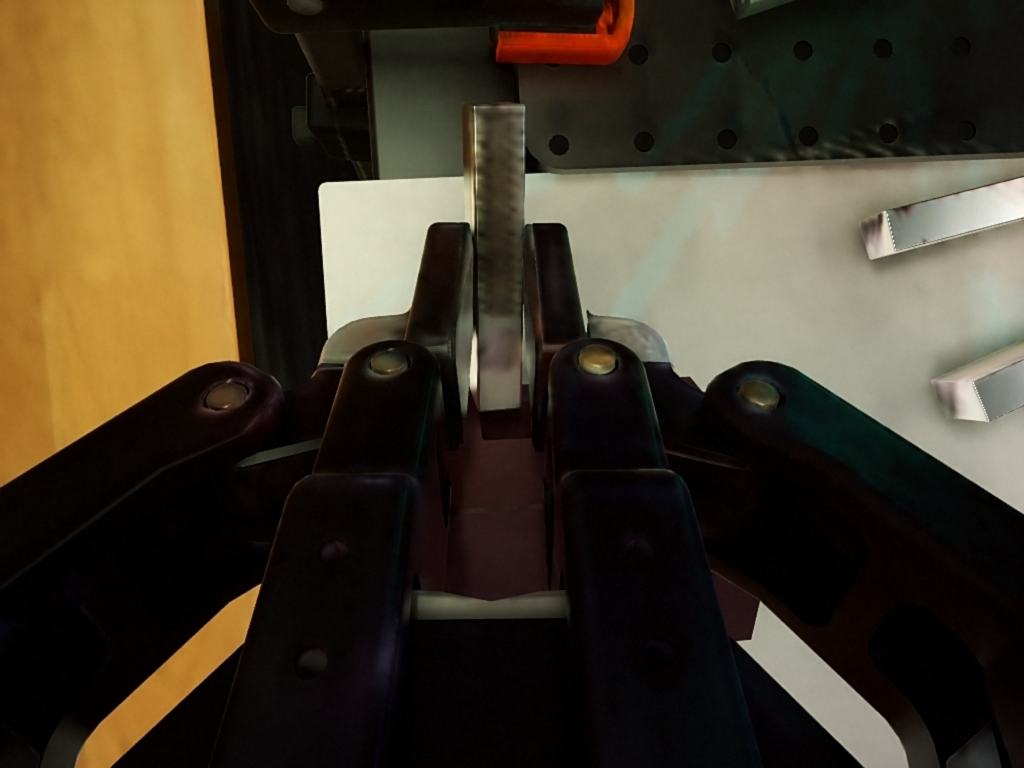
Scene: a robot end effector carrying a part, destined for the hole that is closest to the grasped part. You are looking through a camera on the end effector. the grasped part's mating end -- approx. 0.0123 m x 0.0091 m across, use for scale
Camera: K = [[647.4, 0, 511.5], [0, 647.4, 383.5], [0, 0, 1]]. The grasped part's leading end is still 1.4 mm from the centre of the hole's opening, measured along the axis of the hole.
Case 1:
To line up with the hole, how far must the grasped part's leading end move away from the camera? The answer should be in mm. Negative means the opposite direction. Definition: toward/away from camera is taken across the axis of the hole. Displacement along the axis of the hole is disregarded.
-6.1

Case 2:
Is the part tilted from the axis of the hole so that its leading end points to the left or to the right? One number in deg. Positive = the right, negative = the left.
0

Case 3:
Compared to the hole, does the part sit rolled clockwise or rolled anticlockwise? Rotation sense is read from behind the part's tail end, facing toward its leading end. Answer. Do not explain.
Anticlockwise

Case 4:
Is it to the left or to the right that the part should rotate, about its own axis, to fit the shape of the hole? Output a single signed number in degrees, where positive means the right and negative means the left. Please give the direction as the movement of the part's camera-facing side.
-5

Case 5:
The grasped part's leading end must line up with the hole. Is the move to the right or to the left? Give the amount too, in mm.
3.0 mm right

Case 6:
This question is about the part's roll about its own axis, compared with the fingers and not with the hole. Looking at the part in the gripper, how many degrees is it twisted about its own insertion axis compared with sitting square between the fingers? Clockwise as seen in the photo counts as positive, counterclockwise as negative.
-11°

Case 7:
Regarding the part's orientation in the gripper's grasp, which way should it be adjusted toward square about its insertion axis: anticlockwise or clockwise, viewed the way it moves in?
Clockwise

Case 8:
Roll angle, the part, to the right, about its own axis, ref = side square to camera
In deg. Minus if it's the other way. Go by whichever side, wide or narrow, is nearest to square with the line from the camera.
10

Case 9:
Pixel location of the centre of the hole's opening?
(509, 419)

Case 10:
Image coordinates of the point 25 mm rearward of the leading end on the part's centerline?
(494, 284)

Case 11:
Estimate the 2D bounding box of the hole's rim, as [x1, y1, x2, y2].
[477, 400, 545, 440]

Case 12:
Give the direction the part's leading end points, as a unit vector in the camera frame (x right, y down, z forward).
[0.00, 0.90, 0.44]

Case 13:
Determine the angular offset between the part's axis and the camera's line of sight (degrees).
62

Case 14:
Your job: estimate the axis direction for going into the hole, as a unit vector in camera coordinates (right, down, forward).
[0.00, 0.90, 0.44]

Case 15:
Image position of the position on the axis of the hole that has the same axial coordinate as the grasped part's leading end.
(509, 413)

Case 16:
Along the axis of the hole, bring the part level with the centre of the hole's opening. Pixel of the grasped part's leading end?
(495, 405)
